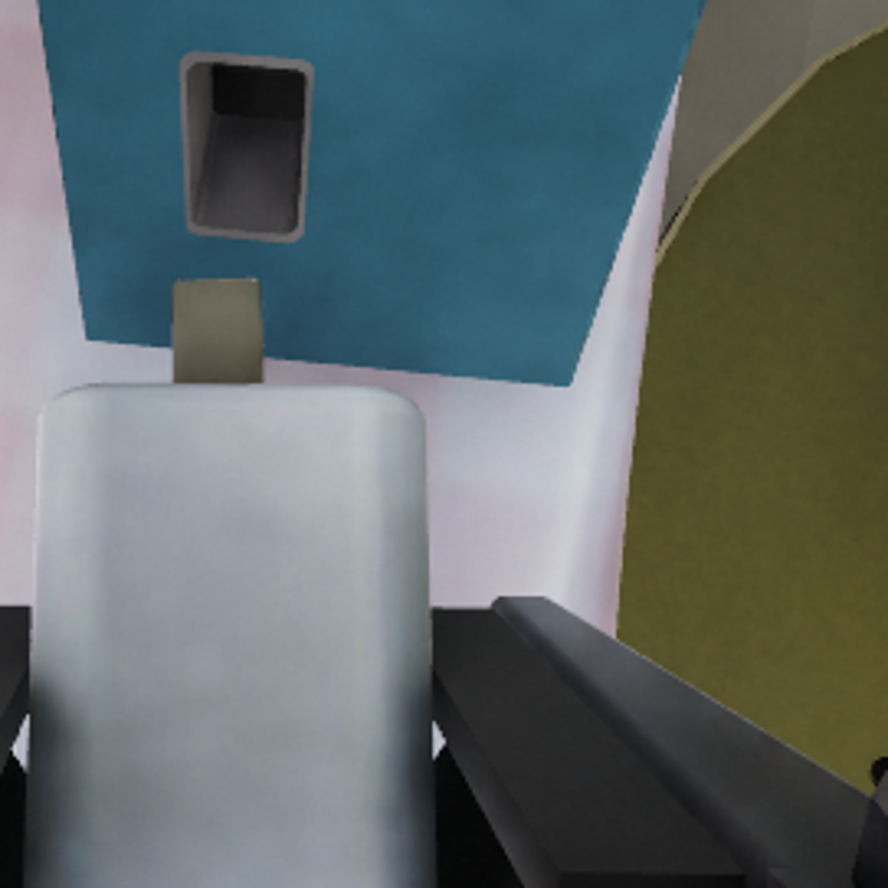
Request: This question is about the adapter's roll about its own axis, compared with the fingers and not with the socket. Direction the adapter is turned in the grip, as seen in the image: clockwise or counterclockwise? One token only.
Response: counterclockwise
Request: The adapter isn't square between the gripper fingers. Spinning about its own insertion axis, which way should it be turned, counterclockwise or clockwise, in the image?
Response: clockwise
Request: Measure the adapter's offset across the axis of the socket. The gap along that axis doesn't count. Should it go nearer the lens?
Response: Yes
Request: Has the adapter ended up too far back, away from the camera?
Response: Yes
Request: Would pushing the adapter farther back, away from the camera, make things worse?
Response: Yes
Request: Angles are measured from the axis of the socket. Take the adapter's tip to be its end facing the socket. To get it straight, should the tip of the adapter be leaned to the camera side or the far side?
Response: Lean it 12° to the far side.
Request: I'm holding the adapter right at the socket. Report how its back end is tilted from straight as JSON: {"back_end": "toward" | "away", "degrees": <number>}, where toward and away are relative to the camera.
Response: {"back_end": "away", "degrees": 12}
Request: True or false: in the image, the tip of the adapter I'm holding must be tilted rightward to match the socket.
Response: True
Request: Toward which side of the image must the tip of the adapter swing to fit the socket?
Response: Right
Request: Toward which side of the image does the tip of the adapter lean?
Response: Left
